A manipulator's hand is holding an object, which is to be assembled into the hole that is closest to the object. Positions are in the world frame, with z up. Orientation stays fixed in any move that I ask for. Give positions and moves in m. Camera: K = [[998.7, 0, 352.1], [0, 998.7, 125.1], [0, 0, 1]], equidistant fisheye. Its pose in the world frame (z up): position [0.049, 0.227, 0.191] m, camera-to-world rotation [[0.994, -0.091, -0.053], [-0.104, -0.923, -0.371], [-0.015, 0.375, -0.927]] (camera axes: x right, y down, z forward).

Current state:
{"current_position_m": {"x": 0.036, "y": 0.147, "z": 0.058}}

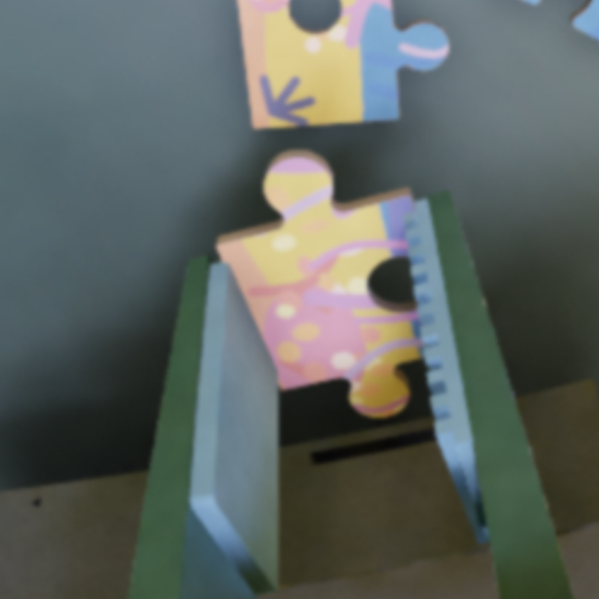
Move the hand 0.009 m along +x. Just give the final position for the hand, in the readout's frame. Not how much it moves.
{"x": 0.045, "y": 0.147, "z": 0.058}

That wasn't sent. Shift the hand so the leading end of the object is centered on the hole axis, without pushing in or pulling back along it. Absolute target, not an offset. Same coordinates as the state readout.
{"x": 0.030, "y": 0.149, "z": 0.050}
